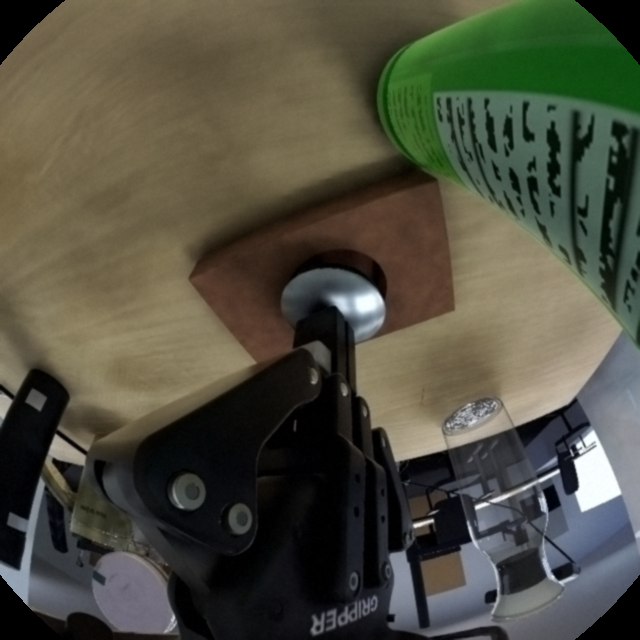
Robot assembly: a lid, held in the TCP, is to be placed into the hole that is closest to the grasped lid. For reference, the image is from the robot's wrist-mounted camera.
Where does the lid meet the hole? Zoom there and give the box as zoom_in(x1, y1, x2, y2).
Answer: zoom_in(220, 240, 420, 440)
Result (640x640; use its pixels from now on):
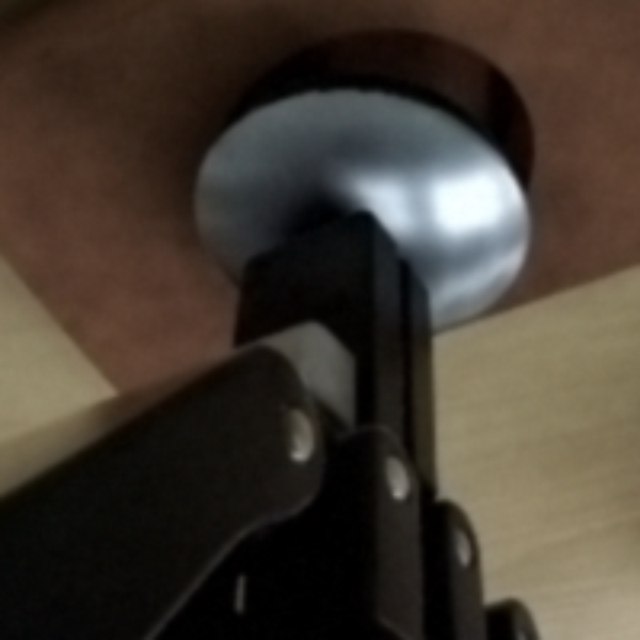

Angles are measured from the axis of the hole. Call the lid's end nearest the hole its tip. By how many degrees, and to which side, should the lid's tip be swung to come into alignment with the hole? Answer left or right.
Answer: 14 degrees, left

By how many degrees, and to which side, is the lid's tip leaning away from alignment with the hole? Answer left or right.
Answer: 14 degrees, right

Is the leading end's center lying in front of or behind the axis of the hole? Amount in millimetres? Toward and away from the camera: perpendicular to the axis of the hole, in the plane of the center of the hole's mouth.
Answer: in front, 1.0 mm
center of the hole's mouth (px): (377, 173)
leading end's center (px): (365, 194)
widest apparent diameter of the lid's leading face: 294 px
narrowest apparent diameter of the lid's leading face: 219 px
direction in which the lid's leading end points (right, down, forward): [0.15, -0.71, 0.69]
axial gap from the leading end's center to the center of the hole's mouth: 6.0 mm
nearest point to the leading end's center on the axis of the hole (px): (382, 195)
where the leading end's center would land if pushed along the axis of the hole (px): (361, 171)
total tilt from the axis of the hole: 14 deg
